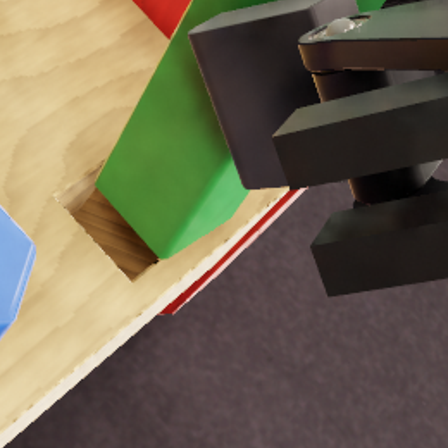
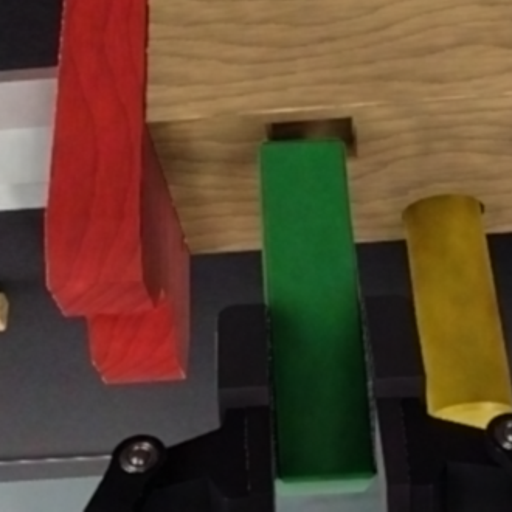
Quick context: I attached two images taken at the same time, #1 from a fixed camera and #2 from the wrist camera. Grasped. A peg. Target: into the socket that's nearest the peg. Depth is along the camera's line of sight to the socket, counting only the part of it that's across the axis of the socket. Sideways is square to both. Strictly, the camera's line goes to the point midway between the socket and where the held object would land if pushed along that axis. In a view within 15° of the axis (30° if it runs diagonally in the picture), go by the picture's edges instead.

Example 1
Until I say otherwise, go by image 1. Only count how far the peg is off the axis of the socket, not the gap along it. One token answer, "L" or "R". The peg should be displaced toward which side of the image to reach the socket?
L

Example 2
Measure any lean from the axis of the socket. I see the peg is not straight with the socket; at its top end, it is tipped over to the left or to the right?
It is tipped to the left.

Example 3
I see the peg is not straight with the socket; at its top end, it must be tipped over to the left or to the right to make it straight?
It must be tipped to the right.

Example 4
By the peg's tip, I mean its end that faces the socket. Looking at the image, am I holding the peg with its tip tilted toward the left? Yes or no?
No

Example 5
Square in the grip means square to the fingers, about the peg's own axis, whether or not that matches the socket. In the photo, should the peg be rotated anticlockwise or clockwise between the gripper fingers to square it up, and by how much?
It should be rotated 3° anticlockwise between the fingers.

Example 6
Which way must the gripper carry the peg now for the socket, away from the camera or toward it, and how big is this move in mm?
Toward the camera, 1.9 mm.

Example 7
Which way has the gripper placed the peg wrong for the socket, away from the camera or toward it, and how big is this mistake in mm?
Away from the camera, 1.9 mm.

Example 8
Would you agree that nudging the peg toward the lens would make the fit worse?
No

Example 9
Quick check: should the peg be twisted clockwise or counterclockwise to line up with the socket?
counterclockwise

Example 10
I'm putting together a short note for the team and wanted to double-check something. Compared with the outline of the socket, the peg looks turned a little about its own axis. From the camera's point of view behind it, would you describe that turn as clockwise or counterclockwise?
Clockwise
